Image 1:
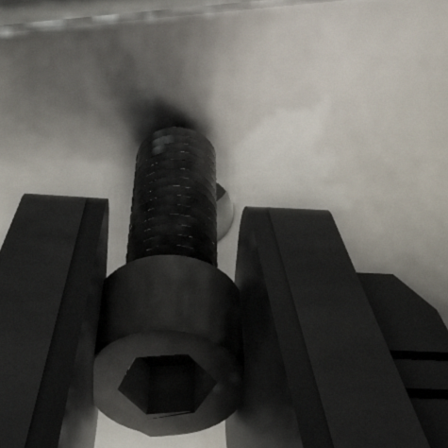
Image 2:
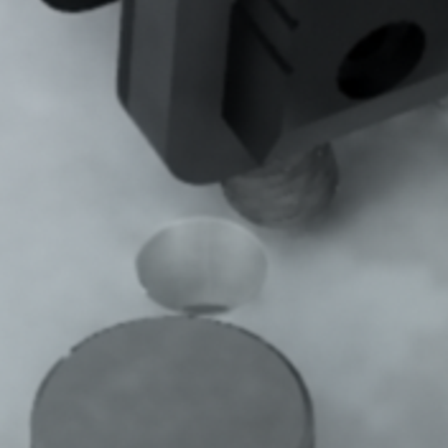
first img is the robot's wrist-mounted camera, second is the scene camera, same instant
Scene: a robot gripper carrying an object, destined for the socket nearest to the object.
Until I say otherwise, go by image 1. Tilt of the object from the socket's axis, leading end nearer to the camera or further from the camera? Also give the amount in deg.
Nearer, 12.4°
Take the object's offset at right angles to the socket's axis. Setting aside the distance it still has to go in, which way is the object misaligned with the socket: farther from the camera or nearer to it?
Nearer
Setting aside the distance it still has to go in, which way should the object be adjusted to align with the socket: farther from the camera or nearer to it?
Farther
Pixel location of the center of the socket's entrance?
[192, 213]
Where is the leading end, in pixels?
[176, 157]
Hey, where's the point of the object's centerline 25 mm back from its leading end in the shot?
[167, 352]
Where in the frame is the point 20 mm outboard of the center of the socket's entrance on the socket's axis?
[188, 326]
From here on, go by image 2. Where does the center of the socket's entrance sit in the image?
[201, 264]
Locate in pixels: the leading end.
[281, 182]
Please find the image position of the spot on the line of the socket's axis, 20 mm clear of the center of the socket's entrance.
[194, 62]
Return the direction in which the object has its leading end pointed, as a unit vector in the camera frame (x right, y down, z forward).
[0.24, 0.62, 0.75]
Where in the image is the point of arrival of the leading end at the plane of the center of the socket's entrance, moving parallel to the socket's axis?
[282, 204]
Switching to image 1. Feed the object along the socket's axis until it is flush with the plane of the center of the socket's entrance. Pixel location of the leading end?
[176, 148]
